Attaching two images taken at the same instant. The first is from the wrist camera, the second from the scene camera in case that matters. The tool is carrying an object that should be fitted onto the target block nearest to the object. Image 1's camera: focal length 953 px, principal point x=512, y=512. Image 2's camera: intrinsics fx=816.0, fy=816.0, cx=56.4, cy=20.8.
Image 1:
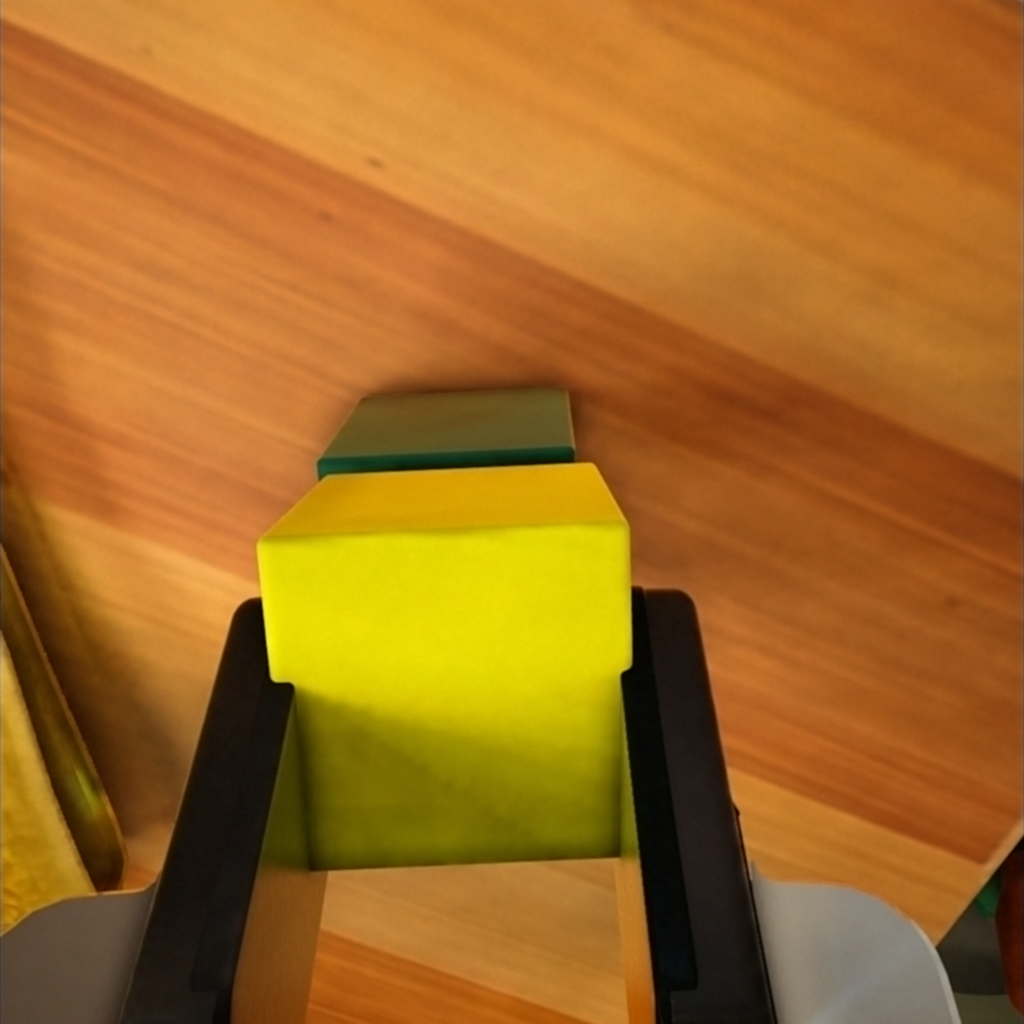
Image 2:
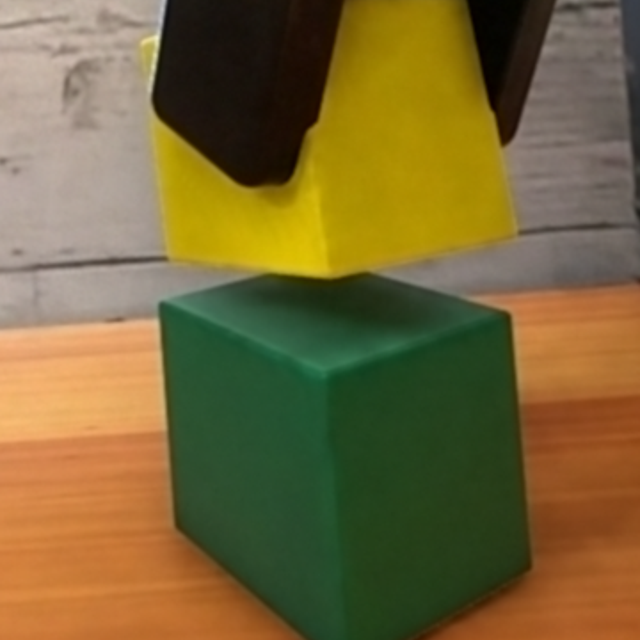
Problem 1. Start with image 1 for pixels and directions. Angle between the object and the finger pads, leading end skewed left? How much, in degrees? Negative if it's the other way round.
+1
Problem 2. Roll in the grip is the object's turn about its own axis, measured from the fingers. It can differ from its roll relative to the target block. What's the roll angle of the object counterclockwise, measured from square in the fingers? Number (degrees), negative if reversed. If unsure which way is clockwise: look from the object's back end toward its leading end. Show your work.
Across its leading end, its midline runs from x=335, y=604 to x=599, y=592
Square in the fingers, that would run from x=335, y=601 to x=599, y=595
So it's rolled about 1° counterclockwise
Answer: +1
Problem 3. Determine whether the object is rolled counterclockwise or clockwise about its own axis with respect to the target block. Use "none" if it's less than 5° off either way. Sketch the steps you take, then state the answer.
Across its leading end, its midline runs from x=335, y=604 to x=599, y=592
Matched to the target block, that would run from x=335, y=605 to x=599, y=591
So it's rolled about 0°
Answer: none
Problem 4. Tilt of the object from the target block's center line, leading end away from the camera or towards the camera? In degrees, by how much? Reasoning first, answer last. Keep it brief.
Leading end at x=467, y=598
20 mm back along its center line: x=458, y=664
If it were straight, that would be at x=452, y=695
The difference has a component of 30.1 px towards the camera
At about 9.59 px/mm, that's 30.1 / 9.59 = 3.1 mm
Its back end leans asin(3.1 / 20) = 9° that way, so its leading end points away from the camera
Answer: 9° away
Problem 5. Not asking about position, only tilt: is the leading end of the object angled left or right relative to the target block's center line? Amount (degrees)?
0°
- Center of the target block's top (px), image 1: x=454, y=573
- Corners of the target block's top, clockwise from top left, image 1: x=312, y=459, x=576, y=447, x=584, y=679, x=343, y=687
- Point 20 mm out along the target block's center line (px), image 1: x=437, y=660
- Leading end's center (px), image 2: x=332, y=251
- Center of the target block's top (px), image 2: x=323, y=304
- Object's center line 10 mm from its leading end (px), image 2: x=319, y=168
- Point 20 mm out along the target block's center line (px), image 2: x=310, y=138
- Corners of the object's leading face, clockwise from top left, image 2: x=166, y=262, x=334, y=233, x=521, y=239, x=330, y=279
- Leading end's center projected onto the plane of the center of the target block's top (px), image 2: x=336, y=301
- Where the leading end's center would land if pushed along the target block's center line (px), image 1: x=470, y=575
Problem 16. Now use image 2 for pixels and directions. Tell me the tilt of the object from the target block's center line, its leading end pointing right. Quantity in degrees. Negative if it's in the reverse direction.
+4
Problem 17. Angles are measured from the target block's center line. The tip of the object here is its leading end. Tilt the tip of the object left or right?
Left
